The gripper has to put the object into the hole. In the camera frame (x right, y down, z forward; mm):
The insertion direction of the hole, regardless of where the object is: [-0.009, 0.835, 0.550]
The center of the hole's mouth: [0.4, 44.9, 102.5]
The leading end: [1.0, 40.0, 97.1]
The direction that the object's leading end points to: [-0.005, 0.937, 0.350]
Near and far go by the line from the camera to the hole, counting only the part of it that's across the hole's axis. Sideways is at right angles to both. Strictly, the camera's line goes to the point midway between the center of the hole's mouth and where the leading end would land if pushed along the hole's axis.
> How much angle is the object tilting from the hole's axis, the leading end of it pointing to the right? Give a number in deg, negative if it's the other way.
+1
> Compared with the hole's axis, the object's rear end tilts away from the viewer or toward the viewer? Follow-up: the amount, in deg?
Away, 13°
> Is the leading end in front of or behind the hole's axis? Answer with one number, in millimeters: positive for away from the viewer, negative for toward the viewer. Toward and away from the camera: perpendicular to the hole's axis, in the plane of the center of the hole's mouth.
-2
